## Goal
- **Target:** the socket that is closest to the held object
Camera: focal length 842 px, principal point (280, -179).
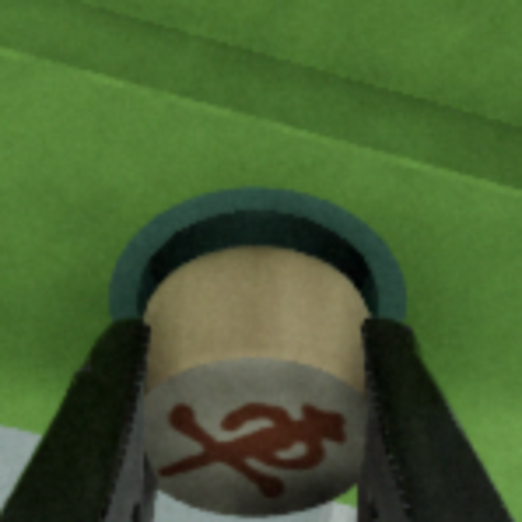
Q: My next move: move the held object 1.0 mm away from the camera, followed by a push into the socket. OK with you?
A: Not yet. Tilt the held object's tail end 4° toward the camera, pivoting on its leading end. Then make that move, and push it straight in.
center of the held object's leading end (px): (256, 322)
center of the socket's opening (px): (257, 306)
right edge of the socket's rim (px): (378, 310)
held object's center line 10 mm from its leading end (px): (254, 417)
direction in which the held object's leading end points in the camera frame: [-0.01, -0.39, 0.92]
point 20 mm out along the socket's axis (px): (251, 499)
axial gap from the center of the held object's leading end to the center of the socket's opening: 2.8 mm
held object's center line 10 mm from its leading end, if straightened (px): (253, 412)
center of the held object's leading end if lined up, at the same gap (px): (256, 328)
